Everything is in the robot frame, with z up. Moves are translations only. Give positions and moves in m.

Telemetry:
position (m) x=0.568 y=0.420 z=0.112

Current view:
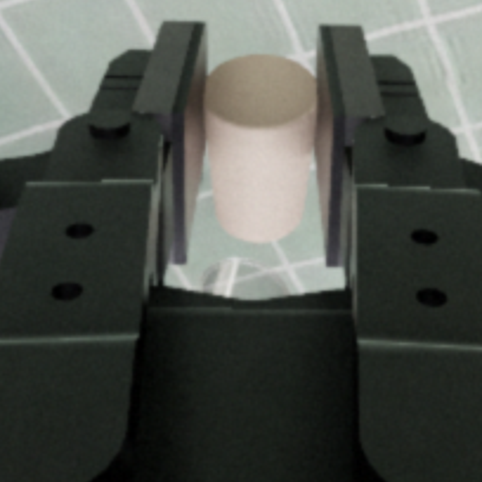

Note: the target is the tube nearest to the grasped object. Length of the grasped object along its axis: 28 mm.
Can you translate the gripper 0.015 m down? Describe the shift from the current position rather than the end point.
x=0.000 y=0.000 z=-0.015
